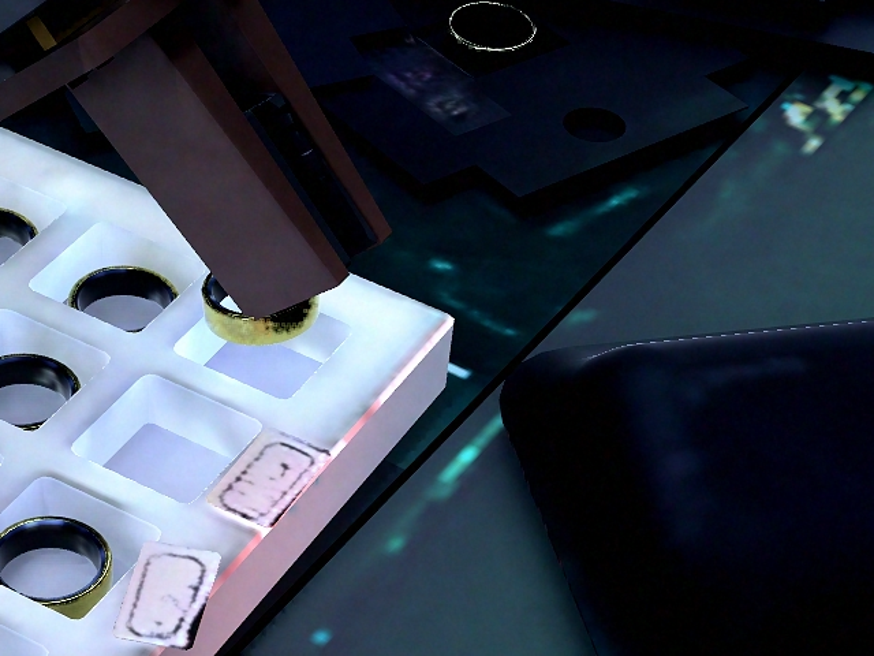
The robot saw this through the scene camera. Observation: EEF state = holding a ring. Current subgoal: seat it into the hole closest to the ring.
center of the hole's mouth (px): [264, 339]
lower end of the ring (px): [262, 313]
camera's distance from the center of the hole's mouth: 49.5 cm
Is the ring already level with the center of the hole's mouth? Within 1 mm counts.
no
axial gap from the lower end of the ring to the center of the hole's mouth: 7 mm
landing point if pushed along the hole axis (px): [260, 340]
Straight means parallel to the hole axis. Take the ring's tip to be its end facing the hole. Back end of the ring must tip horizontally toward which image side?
Right
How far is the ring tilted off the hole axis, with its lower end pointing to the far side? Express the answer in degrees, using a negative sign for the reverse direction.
-4.1
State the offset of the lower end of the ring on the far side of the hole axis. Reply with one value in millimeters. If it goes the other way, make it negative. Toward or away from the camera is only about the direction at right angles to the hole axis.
0
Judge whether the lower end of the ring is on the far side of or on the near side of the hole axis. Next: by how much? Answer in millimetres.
0 mm
